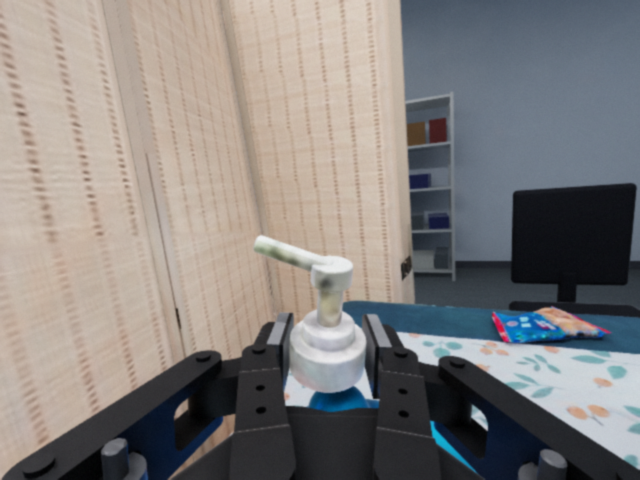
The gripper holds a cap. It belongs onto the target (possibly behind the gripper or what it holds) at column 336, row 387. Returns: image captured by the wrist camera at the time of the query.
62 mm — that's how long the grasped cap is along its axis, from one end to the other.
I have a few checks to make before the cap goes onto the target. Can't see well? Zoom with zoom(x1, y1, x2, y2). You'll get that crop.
zoom(220, 260, 390, 430)
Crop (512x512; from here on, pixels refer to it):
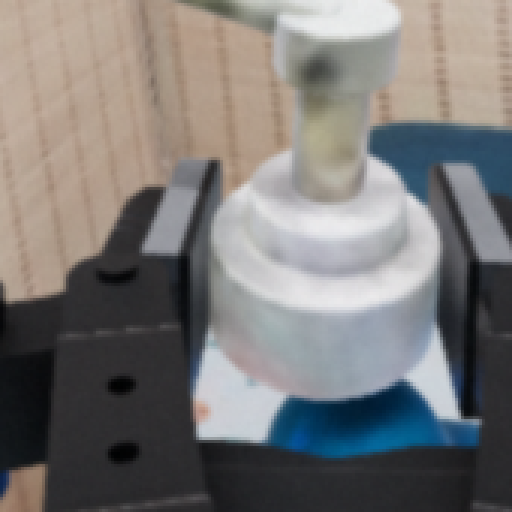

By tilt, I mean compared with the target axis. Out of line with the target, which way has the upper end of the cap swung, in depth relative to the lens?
Toward the lens

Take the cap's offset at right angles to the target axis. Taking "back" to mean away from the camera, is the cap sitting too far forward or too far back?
too far back

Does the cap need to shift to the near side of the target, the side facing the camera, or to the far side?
near

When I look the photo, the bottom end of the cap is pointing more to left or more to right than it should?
left

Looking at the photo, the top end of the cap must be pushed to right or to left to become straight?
left

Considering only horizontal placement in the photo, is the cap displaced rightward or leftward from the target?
It's displaced leftward.

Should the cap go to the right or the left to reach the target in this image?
The right
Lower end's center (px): (320, 314)
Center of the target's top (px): (349, 383)
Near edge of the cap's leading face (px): (324, 403)
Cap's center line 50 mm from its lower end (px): (337, 29)
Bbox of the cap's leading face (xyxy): [207, 243, 434, 403]
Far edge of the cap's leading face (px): (317, 243)
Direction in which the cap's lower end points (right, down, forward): [-0.04, 0.94, 0.32]
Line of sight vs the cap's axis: 49.5 deg
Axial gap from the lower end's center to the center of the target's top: 8.6 mm
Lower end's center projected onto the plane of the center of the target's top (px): (325, 362)
